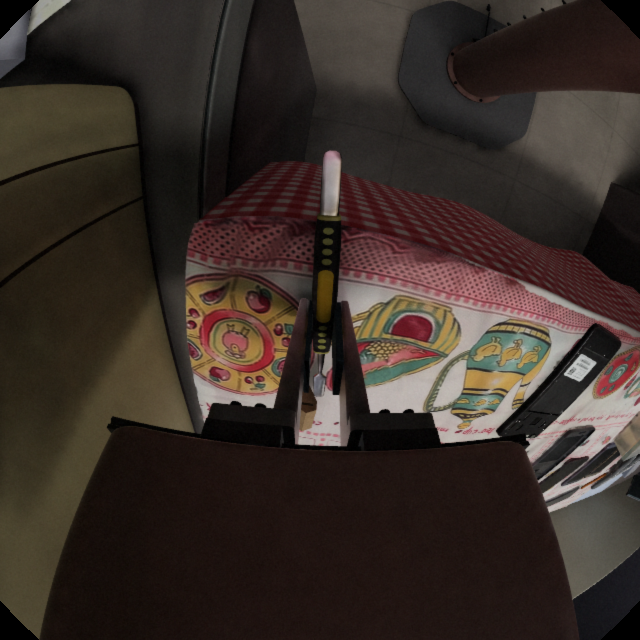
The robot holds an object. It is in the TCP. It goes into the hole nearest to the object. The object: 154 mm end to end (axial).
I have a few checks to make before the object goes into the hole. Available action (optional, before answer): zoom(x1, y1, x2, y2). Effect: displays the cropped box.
zoom(280, 350, 380, 450)
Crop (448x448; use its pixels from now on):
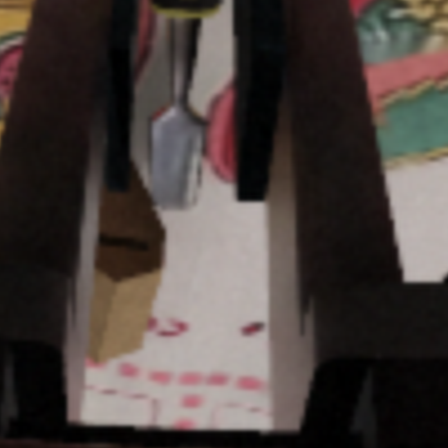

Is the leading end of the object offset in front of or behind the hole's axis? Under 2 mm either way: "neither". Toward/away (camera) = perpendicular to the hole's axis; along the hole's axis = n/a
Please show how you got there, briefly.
Leading end at (173, 209), hole at (121, 242)
Gap along the axis ≈ 0.9 mm
Pushed straight in, it lands at (172, 212)
Its miss has a component of 41.8 px away from the viewer
Scale that way ≈ 5.01 px/mm
Offset = 41.8 / 5.01 = 8.3 mm
=> Behind

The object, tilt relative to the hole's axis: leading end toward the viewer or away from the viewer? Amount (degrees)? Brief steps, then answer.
If it were straight, the object would be seen about 40° from end-on
It's seen about 35° from end-on
Its rear end leans 40 - 35 = 5° toward the viewer, so its leading end points away from the viewer
=> Away, 5°

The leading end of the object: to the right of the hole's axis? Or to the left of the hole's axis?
Right

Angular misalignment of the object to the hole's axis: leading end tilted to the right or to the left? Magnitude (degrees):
Right, 7°

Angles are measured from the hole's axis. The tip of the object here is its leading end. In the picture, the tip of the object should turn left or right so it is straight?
left

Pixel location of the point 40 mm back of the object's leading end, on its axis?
(184, 35)

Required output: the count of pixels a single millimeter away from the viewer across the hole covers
5.1

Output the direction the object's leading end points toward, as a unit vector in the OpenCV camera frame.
[-0.04, 0.76, 0.64]

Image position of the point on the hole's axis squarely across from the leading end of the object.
(122, 239)
